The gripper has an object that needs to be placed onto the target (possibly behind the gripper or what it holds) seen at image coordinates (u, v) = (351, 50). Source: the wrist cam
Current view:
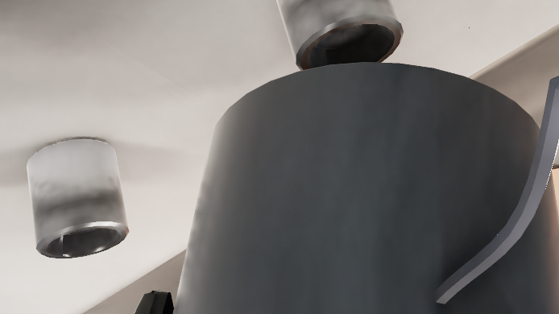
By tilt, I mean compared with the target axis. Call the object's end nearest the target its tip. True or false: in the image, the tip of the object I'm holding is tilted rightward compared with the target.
True
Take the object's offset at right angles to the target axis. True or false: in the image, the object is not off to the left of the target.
False
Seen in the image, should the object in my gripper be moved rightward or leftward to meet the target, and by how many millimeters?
Rightward, 1.9 mm
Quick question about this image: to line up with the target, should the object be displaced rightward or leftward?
It should be displaced rightward.
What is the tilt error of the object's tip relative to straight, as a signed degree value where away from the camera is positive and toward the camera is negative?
+13°
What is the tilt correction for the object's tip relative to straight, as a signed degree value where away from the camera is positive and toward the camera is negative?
-13°
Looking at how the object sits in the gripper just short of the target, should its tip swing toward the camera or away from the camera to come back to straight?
Its tip should swing 13° toward the camera.
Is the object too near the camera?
No
